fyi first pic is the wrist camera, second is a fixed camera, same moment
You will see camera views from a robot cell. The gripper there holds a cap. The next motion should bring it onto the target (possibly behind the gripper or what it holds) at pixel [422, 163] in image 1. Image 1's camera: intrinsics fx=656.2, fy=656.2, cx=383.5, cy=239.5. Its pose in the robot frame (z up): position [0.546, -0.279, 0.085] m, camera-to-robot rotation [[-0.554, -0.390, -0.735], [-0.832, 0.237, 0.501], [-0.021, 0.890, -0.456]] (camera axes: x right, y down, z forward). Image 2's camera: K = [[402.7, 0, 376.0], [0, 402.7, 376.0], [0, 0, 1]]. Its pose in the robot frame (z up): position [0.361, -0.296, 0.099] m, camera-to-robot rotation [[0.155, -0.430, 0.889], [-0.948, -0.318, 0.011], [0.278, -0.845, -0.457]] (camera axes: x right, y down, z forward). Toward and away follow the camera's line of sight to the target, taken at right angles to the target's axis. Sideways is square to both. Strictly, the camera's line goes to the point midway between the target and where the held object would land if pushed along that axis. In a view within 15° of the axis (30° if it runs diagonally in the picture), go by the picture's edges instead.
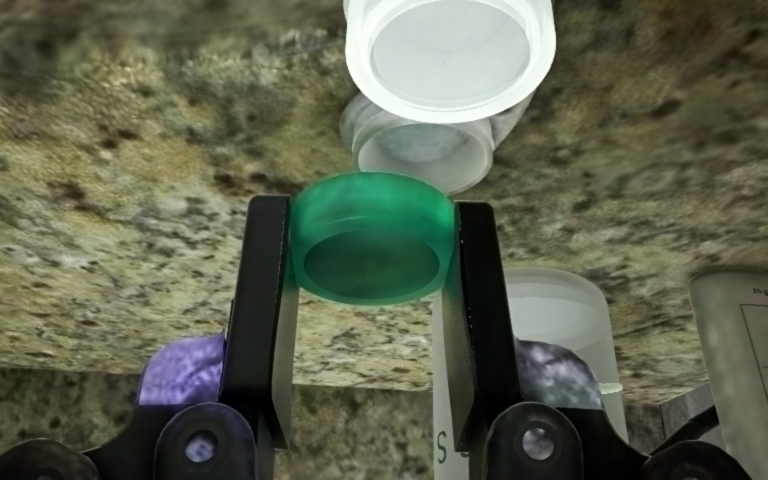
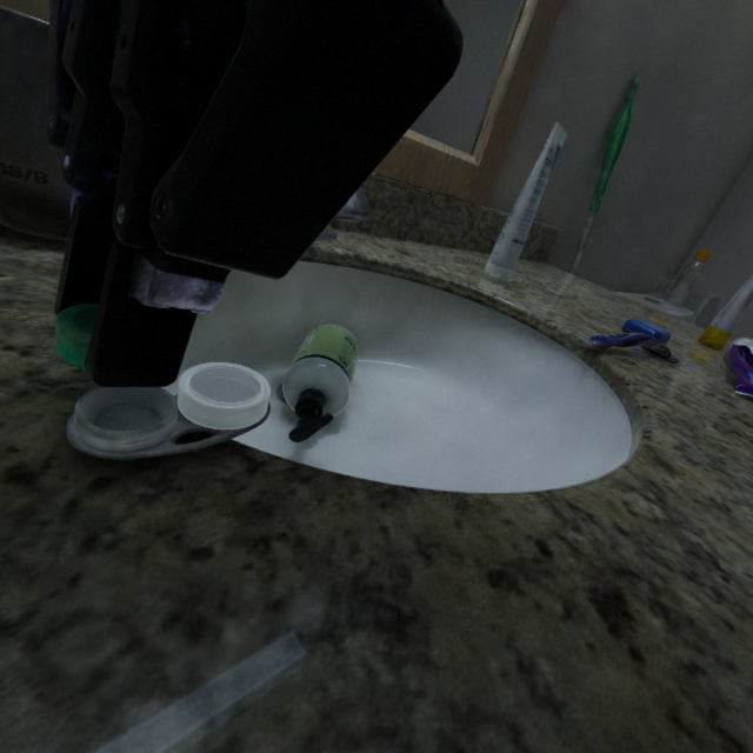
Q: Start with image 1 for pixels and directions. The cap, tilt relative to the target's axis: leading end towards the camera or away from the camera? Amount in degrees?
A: 5.9° away

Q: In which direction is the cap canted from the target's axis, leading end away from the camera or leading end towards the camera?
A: Away

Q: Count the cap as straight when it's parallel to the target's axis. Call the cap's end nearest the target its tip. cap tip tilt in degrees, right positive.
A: -1.6

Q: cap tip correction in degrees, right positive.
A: 1.6

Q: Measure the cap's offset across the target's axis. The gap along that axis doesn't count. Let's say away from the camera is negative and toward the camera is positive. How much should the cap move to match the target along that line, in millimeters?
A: -1 mm

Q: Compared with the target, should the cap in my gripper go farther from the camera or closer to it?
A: It should go farther from the camera.
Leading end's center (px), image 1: (371, 224)
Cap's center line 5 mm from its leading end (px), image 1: (371, 247)
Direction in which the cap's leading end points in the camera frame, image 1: [-0.01, -0.84, 0.55]
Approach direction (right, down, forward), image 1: [0.02, -0.89, 0.46]
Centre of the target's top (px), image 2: (129, 405)
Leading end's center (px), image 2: (119, 351)
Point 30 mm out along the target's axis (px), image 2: (128, 315)
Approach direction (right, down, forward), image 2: [-0.28, 0.84, 0.46]
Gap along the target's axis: 14 mm
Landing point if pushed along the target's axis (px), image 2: (120, 388)
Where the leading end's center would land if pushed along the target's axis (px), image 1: (374, 160)

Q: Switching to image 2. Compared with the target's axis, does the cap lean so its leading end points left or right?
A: Left

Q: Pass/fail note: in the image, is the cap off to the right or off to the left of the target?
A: Off to the left
